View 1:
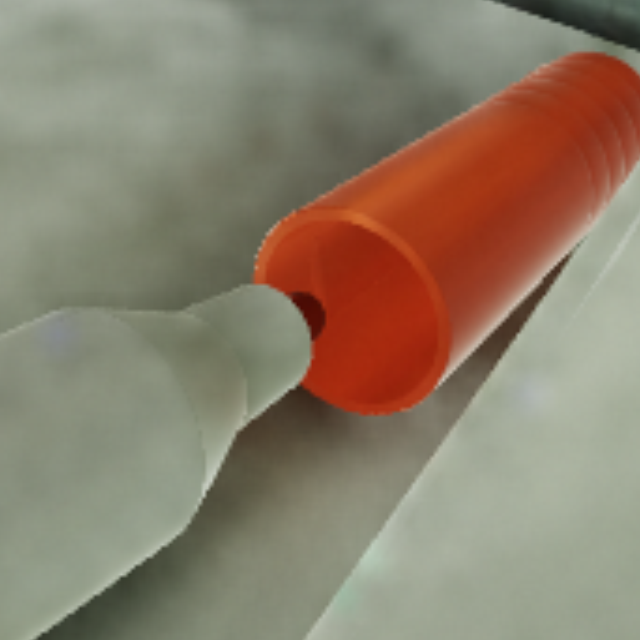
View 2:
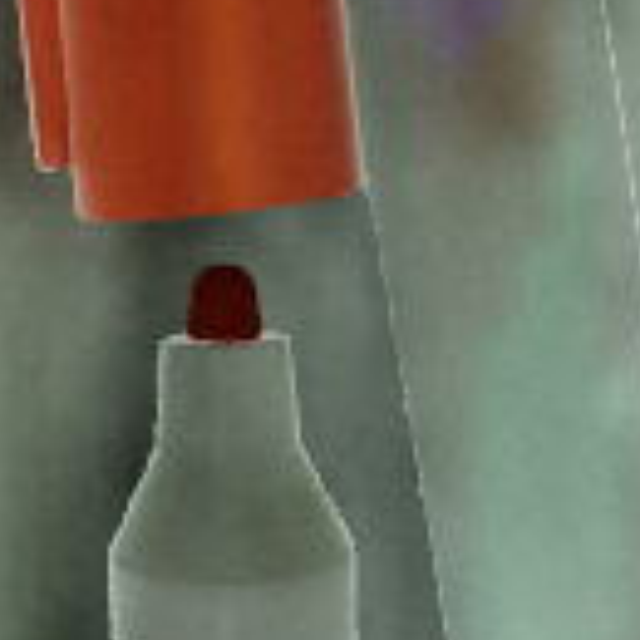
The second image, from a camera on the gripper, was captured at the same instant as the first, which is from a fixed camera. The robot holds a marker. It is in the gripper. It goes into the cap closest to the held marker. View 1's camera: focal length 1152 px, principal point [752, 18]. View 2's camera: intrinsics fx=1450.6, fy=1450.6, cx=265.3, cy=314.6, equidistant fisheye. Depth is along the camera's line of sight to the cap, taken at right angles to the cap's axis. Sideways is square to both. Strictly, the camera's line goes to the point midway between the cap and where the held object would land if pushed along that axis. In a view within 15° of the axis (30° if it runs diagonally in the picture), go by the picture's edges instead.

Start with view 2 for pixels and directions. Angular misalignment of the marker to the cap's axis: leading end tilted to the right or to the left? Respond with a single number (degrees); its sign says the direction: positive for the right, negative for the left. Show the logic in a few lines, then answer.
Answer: Leading end at [223, 264]
20 mm back along its center line: [233, 617]
If it were straight, that would be at [260, 608]
The difference has a component of 27.6 px to the left
At about 17.55 px/mm, that's 27.6 / 17.55 = 1.6 mm
Its tail end leans asin(1.6 / 20) = 5° that way, so its leading end points to the right
So: 5
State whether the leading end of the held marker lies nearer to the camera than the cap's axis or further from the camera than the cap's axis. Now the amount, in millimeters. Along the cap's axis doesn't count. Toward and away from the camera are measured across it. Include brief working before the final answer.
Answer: View 2: leading end at [223, 264], cap at [221, 199]
View 1: leading end at [314, 309], cap at [349, 313]
Let g be the gap along the axis, d the offset away from view 2's camera, and s the offset to the right in view 2
s ≈ -0.3 mm
In view 2 it looks 3.5 mm out along the axis: 1.0 g - 0.09 d = 3.5
In view 1 it looks -1.6 mm across the axis (down is positive): 0.72 d + 0.69 s = -1.6
Solving: g = 3.3 mm, d = -1.9 mm
So: nearer, 1.9 mm
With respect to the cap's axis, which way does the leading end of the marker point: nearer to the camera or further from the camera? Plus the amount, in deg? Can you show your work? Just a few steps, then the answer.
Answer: Leading end at [223, 264]
20 mm back along its center line: [233, 617]
If it were straight, that would be at [260, 608]
The difference has a component of 7.7 px nearer to the camera
At about 6.34 px/mm, that's 7.7 / 6.34 = 1.2 mm
Its tail end leans asin(1.2 / 20) = 3° that way, so its leading end points further from the camera
So: further, 3°
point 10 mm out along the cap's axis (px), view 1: [250, 390]
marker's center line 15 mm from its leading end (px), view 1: [120, 419]
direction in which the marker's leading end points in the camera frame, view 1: [0.35, -0.17, 0.92]
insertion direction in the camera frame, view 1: [0.28, -0.24, 0.93]
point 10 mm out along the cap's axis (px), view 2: [239, 375]
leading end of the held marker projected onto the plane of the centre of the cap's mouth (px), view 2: [216, 203]
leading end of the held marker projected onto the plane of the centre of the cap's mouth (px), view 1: [345, 286]
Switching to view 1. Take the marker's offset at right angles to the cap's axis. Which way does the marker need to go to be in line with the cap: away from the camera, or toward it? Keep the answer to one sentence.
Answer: It needs to go away from the camera.
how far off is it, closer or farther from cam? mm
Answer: closer, 1.2 mm
